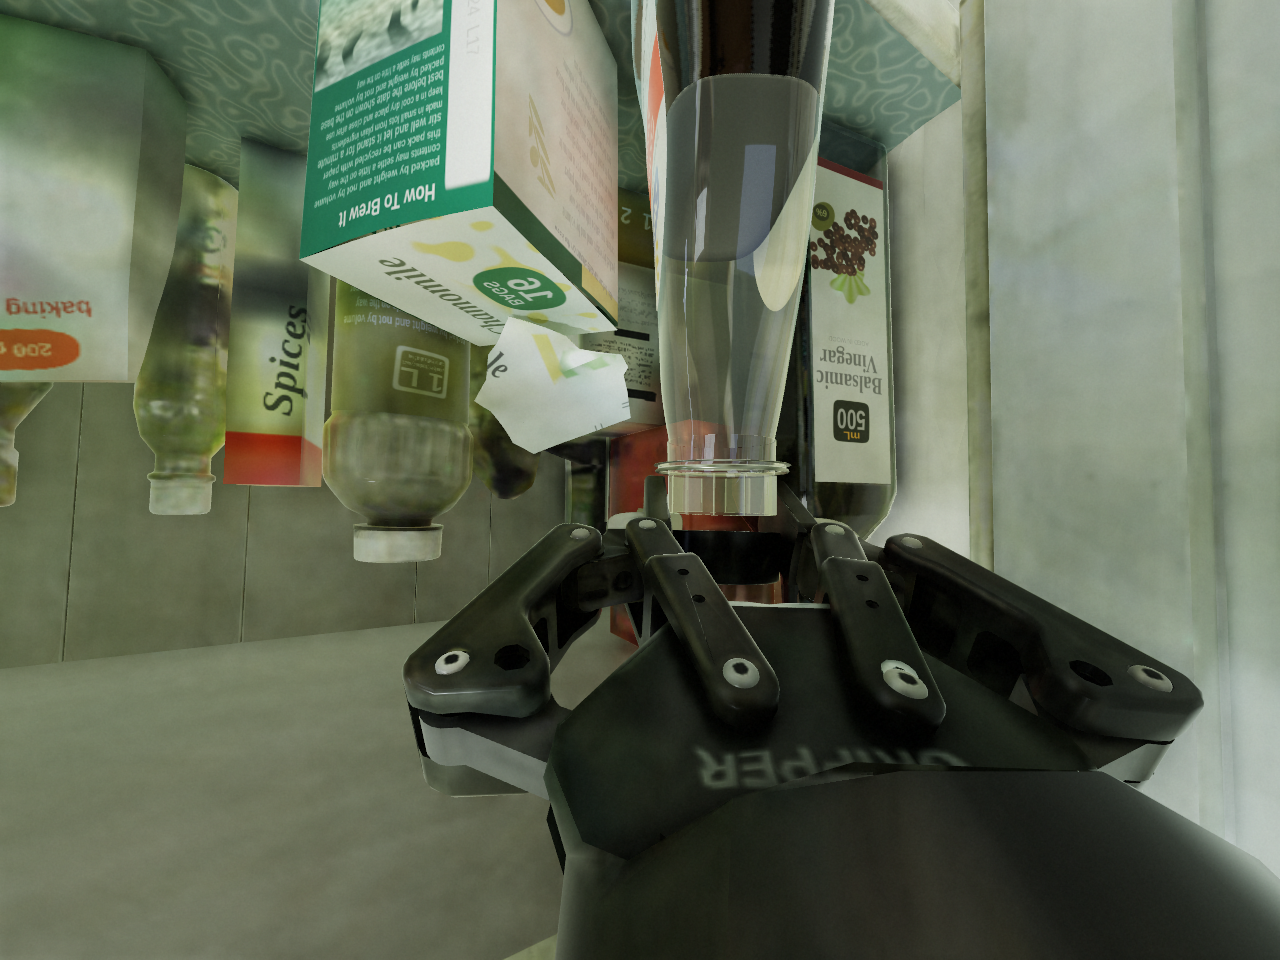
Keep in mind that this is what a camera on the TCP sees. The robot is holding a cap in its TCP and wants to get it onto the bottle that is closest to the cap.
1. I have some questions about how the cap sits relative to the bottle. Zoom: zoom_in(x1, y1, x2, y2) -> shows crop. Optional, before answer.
zoom_in(590, 420, 810, 640)
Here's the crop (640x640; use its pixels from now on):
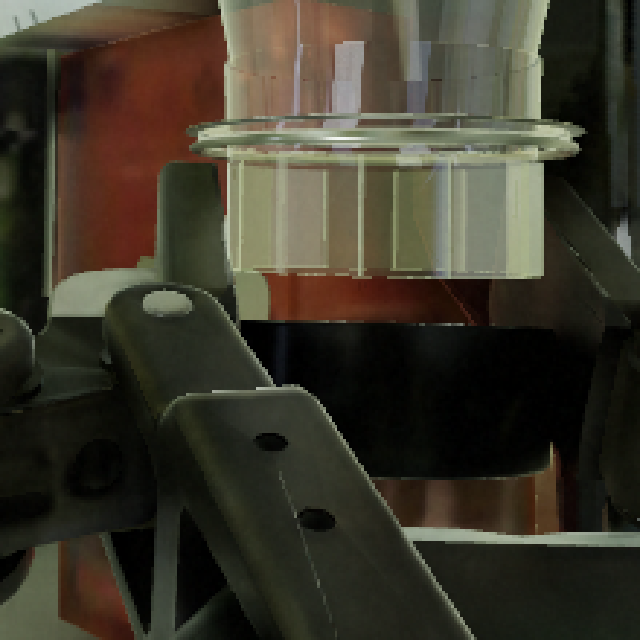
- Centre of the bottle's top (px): [378, 272]
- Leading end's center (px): [374, 323]
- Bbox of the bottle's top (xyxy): [225, 267, 538, 278]
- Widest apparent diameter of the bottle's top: 313 px
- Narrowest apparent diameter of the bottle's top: 9 px
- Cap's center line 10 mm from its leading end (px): [373, 409]
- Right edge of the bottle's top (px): [539, 276]
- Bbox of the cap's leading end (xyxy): [202, 318, 554, 328]
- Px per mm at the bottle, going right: 9.1
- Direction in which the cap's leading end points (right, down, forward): [0.03, -0.99, 0.12]
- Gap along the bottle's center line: 6.3 mm
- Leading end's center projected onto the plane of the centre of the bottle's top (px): [374, 270]
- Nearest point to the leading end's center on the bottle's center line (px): [377, 328]
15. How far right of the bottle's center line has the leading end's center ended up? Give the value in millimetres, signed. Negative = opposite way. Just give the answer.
-0.4
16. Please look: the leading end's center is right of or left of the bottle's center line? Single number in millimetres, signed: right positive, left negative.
-0.4
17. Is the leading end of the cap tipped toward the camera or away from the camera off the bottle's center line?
Away
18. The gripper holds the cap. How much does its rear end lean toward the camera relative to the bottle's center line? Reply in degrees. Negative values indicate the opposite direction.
4
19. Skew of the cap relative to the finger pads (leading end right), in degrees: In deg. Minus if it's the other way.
0
